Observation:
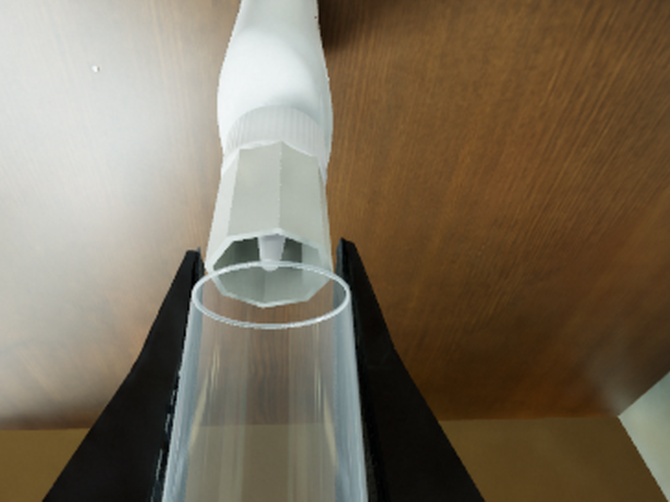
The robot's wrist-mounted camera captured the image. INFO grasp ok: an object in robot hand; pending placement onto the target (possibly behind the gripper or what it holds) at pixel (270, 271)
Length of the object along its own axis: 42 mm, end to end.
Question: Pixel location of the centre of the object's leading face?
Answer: (272, 297)
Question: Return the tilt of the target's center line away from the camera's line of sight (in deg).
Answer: 54°
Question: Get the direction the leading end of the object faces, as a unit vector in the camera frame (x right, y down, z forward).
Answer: [-0.03, -0.75, 0.66]
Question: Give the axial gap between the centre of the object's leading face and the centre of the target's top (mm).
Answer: 3.5 mm
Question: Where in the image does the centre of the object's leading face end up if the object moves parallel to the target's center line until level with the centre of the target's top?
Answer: (272, 282)
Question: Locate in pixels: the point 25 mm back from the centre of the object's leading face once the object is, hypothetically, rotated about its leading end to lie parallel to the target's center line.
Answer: (266, 442)
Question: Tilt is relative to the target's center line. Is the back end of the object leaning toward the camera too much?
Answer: No
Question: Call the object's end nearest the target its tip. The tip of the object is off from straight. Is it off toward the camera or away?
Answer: toward
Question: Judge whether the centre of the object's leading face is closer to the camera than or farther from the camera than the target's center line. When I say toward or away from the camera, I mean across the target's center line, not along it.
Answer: Farther
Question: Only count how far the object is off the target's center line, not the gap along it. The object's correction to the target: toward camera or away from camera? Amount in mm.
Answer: Toward camera, 3.6 mm.
